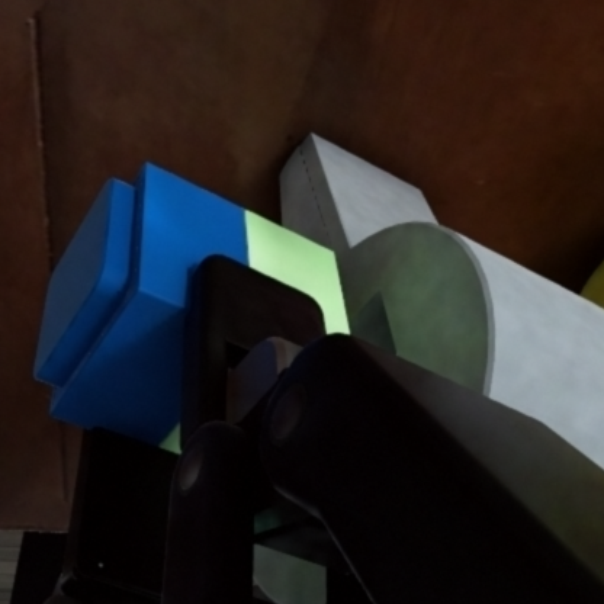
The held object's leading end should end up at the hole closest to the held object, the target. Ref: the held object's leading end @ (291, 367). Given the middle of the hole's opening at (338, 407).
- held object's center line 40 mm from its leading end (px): (88, 284)
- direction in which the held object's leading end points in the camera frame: [0.87, 0.34, 0.35]
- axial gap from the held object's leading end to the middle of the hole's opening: 10.5 mm
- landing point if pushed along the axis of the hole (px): (338, 386)
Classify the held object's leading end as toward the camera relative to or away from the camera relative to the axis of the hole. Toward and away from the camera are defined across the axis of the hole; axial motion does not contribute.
away
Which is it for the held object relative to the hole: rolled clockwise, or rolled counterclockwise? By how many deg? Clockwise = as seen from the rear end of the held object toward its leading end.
clockwise, 1 degree
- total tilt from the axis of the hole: 1 degree
